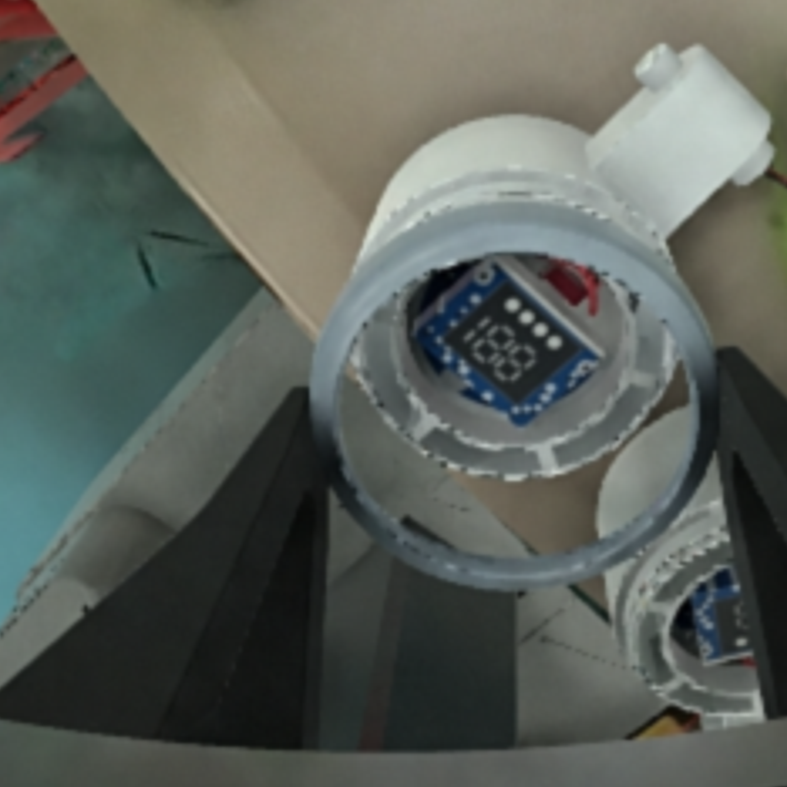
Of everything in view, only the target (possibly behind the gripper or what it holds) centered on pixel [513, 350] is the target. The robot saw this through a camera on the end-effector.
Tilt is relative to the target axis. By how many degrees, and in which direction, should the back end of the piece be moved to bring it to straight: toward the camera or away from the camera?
6°, away from the camera

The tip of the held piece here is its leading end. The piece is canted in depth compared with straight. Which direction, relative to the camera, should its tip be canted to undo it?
Toward the camera
